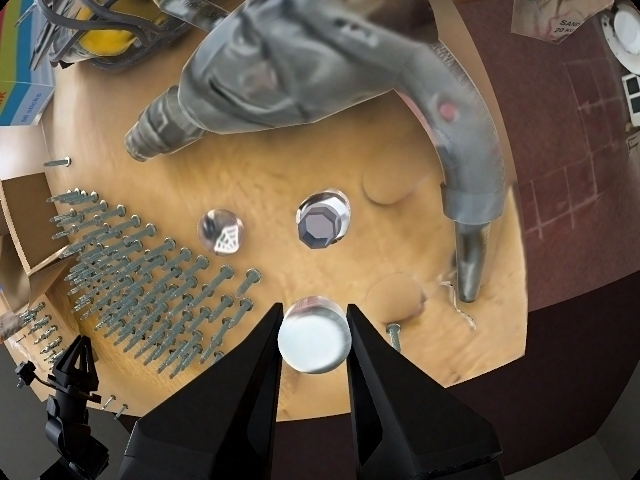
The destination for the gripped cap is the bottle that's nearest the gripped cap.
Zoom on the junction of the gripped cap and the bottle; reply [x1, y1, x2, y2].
[180, 210, 400, 430]
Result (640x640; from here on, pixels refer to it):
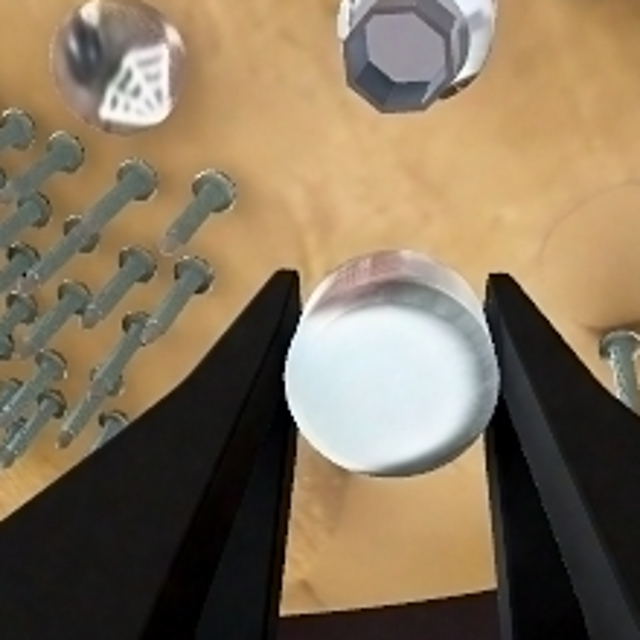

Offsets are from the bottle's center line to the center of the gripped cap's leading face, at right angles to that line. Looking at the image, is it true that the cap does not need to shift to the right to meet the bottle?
Yes

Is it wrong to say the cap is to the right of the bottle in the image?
No

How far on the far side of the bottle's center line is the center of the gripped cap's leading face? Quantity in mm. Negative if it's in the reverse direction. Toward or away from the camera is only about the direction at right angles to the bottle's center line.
26

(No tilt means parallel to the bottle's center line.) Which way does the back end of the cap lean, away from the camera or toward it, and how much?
Toward the camera, 20 degrees.

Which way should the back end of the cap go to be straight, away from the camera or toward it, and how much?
Away from the camera, 20 degrees.

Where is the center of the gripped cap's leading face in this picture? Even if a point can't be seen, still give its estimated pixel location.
(393, 340)

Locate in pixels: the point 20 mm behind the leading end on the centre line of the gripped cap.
(391, 388)

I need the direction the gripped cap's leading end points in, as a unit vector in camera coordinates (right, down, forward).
[0.00, 0.03, 1.00]

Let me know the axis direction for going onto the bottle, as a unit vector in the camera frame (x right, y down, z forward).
[0.13, -0.29, 0.95]

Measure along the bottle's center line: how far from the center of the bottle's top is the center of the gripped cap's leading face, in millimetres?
46 mm

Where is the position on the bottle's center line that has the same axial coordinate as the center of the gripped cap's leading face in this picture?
(348, 151)

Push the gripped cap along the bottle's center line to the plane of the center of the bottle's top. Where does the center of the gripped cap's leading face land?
(427, 204)
